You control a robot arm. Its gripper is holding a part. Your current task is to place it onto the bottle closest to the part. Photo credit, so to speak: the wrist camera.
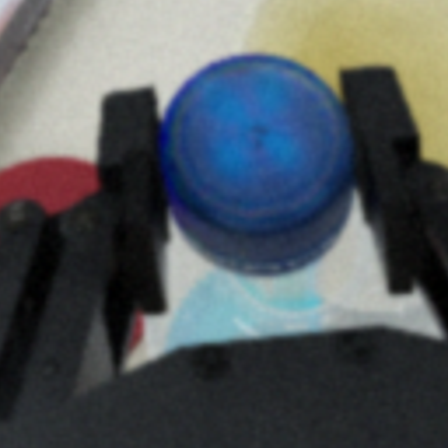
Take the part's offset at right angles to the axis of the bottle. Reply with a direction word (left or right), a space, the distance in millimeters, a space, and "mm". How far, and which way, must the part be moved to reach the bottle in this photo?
right 5.0 mm
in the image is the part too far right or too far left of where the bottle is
too far left
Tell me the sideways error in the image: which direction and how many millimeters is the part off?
Left, 5.0 mm
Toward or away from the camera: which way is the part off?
Toward the camera
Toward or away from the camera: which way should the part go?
Away from the camera
